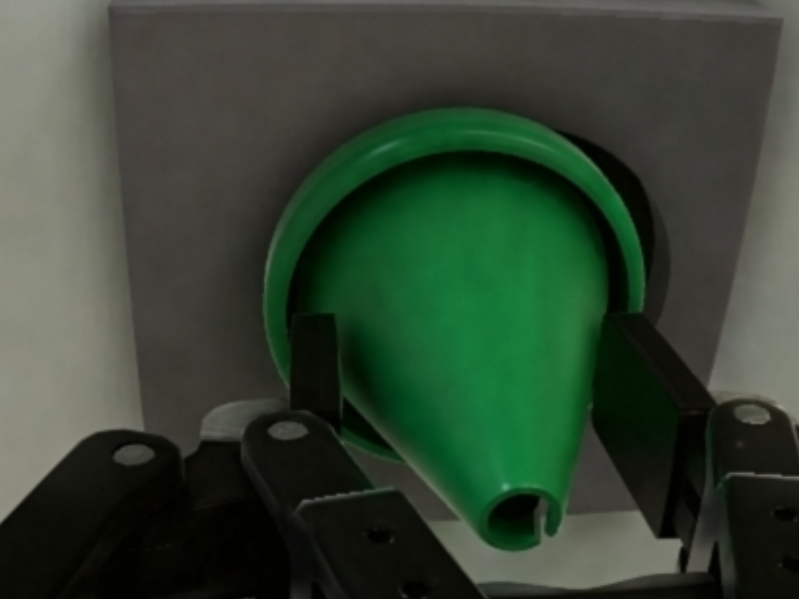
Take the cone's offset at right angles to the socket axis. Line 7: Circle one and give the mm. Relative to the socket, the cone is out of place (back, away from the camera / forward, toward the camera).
Forward, toward the camera, 9 mm
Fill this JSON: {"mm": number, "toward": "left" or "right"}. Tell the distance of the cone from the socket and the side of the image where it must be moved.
{"mm": 8, "toward": "right"}
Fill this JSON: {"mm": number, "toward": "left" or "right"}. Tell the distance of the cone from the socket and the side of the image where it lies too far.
{"mm": 8, "toward": "left"}
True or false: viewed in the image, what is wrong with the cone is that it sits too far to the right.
False
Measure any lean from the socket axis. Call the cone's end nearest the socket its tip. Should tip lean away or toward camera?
toward
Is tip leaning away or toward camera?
away
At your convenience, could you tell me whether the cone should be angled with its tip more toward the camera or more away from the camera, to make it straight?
Toward
